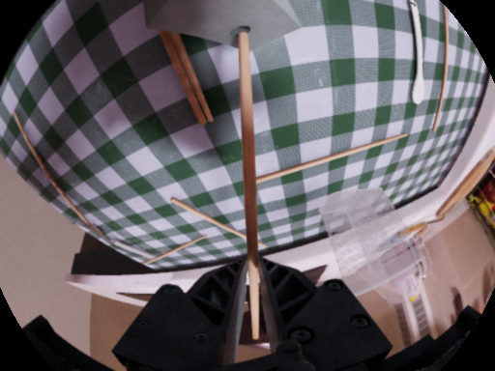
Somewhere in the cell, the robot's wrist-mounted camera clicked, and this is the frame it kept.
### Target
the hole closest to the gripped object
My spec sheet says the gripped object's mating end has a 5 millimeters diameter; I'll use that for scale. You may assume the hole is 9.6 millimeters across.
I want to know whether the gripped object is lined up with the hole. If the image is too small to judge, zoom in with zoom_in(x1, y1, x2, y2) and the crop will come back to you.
zoom_in(210, 0, 310, 100)
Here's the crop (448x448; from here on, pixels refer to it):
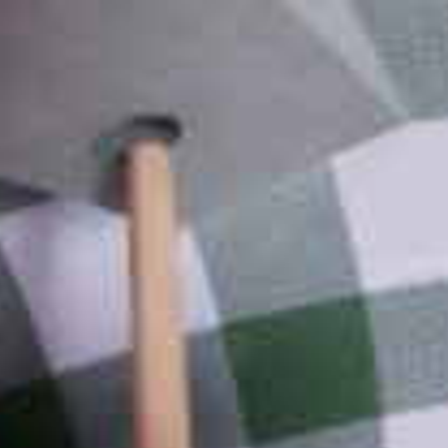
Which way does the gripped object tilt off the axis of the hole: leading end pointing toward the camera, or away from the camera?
toward
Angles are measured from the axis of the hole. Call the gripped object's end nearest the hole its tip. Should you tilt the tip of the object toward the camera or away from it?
away
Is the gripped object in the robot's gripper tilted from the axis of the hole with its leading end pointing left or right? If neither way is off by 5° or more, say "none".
right
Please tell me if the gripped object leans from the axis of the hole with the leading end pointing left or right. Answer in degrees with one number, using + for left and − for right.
-14
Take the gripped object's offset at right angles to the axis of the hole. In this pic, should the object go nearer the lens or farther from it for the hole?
Farther
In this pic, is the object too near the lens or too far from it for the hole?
Too near
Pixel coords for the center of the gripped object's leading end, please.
(148, 147)
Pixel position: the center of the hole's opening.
(135, 140)
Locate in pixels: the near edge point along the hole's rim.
(127, 118)
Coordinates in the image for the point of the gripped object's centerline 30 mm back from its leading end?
(161, 420)
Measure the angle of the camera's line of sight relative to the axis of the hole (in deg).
58°
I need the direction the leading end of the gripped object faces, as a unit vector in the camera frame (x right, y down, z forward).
[-0.04, -0.93, -0.35]
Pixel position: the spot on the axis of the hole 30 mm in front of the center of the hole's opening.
(222, 386)
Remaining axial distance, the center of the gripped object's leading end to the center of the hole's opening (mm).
2.5 mm
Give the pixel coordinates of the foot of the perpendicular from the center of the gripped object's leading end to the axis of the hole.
(142, 158)
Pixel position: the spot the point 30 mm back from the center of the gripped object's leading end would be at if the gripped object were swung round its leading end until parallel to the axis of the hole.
(237, 403)
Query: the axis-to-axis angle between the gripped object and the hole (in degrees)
15°
